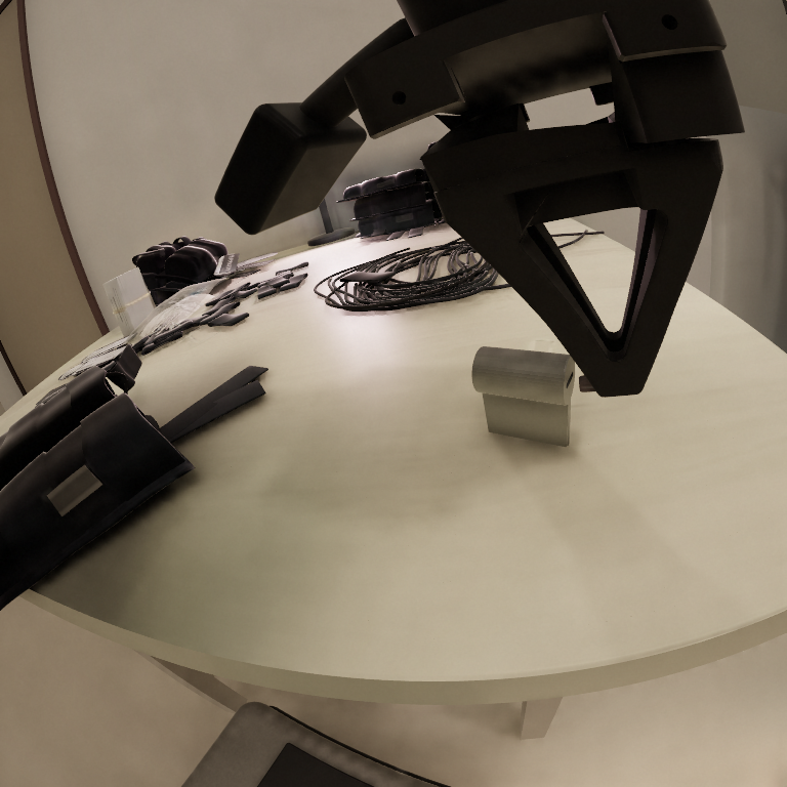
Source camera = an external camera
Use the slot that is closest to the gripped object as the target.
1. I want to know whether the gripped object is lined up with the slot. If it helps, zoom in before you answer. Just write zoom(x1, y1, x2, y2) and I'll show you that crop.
zoom(520, 350, 630, 460)
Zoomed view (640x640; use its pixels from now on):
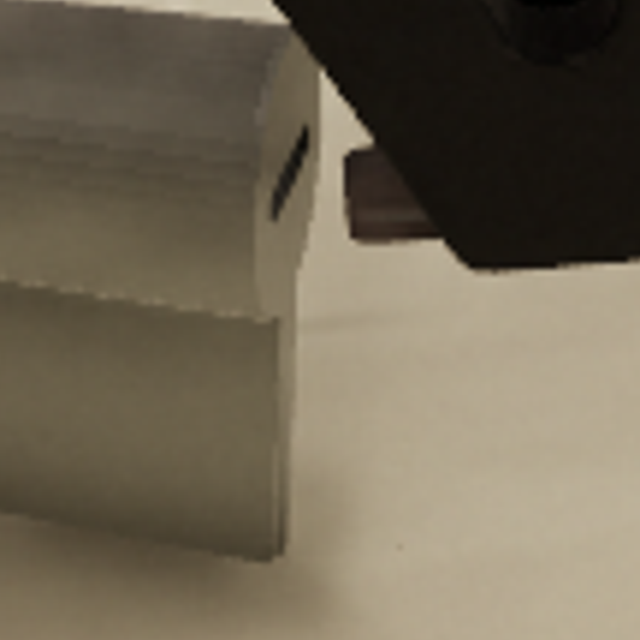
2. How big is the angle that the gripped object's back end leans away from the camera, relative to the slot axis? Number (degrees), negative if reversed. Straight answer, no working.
5
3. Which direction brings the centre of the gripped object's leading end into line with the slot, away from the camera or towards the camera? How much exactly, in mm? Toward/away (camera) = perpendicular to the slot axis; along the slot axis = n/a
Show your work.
Leading end at [342, 195], slot at [290, 173]
Gap along the axis ≈ 3.7 mm
Pushed straight in, it lands at [283, 187]
Its miss has a component of 5.3 px towards the camera
Scale that way ≈ 3.5 px/mm
Offset = 5.3 / 3.5 = 1.5 mm
=> 1.5 mm away
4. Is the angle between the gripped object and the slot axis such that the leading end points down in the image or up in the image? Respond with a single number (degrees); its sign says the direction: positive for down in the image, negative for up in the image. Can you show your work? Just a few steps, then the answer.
Leading end at [342, 195]
10 mm back along its center line: [509, 181]
If it were straight, that would be at [507, 218]
The difference has a component of 37.0 px up in the image
At about 17.82 px/mm, that's 37.0 / 17.82 = 2.1 mm
Its back end leans asin(2.1 / 10) = 12° that way, so its leading end points down in the image
=> 12
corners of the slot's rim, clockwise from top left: [308, 115], [309, 148], [270, 235], [269, 200]
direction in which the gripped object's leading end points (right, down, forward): [-0.85, 0.08, 0.52]
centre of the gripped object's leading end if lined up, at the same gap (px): [349, 181]
